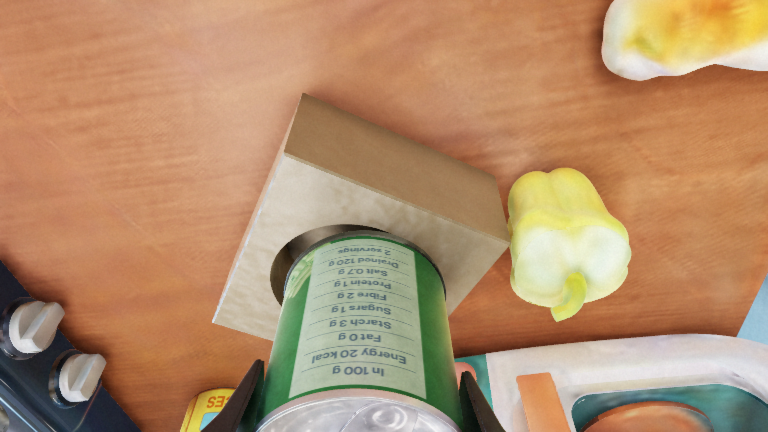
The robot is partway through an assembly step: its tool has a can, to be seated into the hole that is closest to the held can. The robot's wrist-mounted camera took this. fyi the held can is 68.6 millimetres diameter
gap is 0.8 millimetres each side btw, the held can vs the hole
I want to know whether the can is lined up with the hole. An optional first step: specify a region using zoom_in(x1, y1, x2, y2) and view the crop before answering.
zoom_in(170, 42, 560, 432)
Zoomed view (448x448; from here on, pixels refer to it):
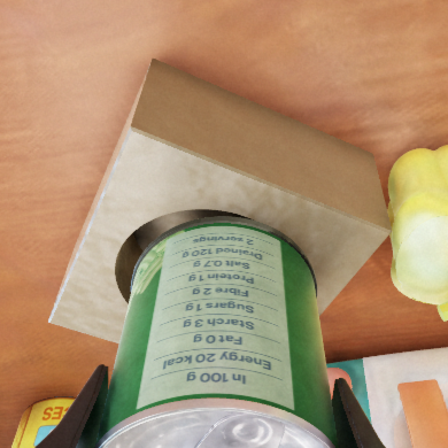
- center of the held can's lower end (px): [224, 292]
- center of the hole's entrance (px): [207, 280]
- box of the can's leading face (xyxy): [132, 215, 316, 356]
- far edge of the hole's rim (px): [203, 339]
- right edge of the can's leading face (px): [315, 298]
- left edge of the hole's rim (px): [114, 273]
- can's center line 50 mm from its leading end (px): [219, 401]
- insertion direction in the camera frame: [0.03, -0.63, 0.78]
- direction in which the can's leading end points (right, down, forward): [0.00, -0.54, 0.84]
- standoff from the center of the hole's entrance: 5.3 mm
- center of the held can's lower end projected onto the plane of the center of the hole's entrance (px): [225, 281]
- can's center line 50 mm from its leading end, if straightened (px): [215, 412]
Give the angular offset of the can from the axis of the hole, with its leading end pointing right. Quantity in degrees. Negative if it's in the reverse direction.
-1.0
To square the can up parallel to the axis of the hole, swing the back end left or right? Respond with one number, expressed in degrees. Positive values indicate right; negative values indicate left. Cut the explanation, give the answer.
-1.0
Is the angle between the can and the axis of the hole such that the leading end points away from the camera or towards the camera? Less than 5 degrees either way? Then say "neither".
away
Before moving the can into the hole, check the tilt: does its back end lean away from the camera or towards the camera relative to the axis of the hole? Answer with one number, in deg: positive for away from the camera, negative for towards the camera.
-6.5
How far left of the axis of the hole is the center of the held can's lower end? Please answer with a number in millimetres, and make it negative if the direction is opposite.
-6.5
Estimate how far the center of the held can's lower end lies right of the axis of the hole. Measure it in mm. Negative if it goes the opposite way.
6.5
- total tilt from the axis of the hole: 6.5 degrees
